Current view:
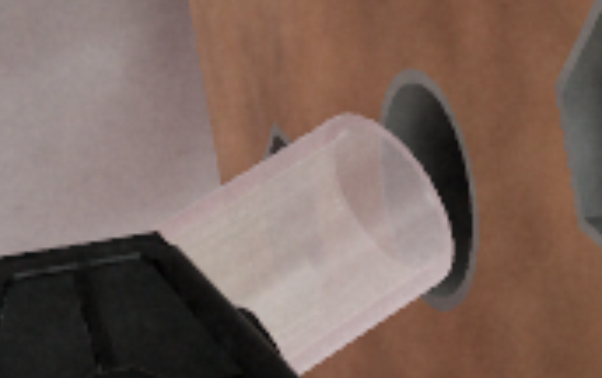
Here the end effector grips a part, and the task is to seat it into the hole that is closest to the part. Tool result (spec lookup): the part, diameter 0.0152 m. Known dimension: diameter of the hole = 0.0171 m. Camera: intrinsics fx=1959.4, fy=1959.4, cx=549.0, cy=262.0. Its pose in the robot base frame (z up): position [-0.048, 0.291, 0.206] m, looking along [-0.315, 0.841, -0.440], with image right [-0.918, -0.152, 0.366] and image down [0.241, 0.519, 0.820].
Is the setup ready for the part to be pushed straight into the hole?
No. Swing the part's back end 21° up in the image and 8° farther from the camera, pivoting on its leading end. Then push it straight in.

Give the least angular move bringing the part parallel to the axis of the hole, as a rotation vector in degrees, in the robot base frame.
[3, 21, -4]
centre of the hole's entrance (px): (425, 190)
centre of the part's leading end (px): (387, 199)
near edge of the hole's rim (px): (468, 183)
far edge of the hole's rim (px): (386, 197)
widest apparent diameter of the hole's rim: 218 px
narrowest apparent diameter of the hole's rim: 84 px
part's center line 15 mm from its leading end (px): (236, 295)
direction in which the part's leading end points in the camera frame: [0.71, -0.49, 0.51]
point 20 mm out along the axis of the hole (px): (179, 229)
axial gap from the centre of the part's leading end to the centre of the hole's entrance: 3.1 mm
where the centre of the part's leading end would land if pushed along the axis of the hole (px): (424, 193)
